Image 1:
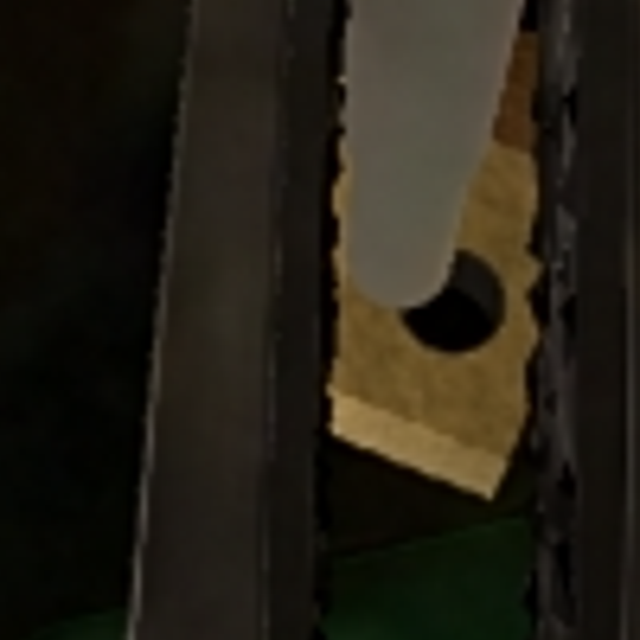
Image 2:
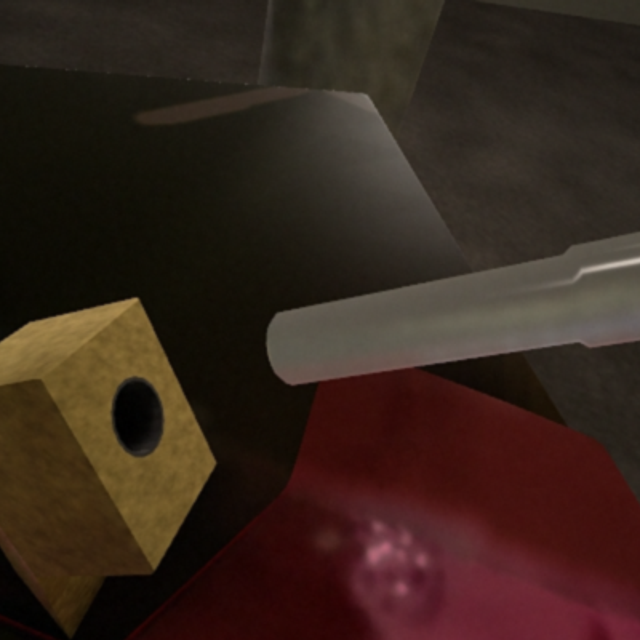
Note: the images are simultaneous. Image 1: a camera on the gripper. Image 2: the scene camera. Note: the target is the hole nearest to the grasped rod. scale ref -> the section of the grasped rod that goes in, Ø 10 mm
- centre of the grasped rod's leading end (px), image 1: [398, 260]
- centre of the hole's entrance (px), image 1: [452, 301]
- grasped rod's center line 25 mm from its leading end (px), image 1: [409, 179]
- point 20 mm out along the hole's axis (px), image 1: [464, 248]
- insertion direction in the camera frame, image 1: [-0.12, 0.31, 0.95]
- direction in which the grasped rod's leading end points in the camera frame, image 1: [-0.12, 0.30, 0.95]
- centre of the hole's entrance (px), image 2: [139, 416]
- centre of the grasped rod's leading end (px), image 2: [279, 349]
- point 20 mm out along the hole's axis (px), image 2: [263, 398]
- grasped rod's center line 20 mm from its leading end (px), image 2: [427, 323]
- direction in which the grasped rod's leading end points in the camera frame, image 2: [-0.92, 0.16, 0.35]
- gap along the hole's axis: 22 mm
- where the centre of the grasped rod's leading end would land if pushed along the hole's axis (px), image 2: [145, 373]
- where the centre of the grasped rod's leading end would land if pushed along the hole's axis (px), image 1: [390, 318]
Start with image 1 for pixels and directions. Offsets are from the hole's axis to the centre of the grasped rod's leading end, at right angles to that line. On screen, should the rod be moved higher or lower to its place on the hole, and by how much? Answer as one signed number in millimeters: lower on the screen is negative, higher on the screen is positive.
+2 mm
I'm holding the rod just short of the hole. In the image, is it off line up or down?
down
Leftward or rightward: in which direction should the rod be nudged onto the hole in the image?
Rightward
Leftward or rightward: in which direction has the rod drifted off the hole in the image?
Leftward
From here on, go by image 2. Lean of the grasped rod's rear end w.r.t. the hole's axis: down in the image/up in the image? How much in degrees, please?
0°
